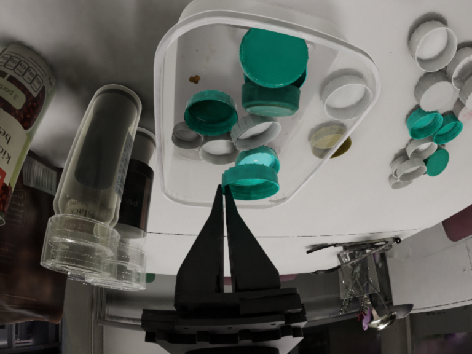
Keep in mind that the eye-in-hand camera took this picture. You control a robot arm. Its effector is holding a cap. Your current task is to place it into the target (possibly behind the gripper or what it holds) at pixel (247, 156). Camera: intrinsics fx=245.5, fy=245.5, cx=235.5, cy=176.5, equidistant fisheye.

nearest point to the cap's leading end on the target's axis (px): [247, 163]
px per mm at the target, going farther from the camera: 0.8
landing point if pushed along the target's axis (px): [249, 169]
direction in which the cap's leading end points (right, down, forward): [-0.02, -0.91, 0.41]
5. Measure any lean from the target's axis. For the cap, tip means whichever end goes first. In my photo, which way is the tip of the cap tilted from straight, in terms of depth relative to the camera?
Toward the camera
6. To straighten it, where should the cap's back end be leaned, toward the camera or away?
It should be leaned toward the camera.
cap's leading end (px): [249, 175]
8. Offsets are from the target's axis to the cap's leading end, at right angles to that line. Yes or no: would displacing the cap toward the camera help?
Yes
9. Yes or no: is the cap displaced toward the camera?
No
